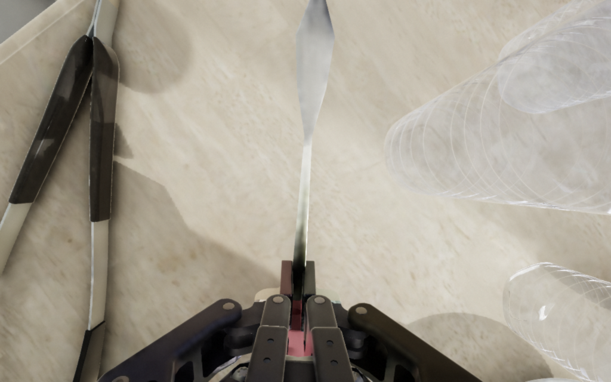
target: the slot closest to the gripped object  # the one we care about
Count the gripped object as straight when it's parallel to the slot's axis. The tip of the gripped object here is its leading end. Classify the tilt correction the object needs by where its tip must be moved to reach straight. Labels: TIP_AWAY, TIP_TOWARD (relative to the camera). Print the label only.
TIP_AWAY

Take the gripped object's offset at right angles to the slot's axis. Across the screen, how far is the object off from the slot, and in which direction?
2.2 mm to the right

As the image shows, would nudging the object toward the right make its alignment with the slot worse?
Yes

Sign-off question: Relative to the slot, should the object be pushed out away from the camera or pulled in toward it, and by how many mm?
Out away from the camera, 1.6 mm

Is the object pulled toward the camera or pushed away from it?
pulled

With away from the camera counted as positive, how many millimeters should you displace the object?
1.6 mm
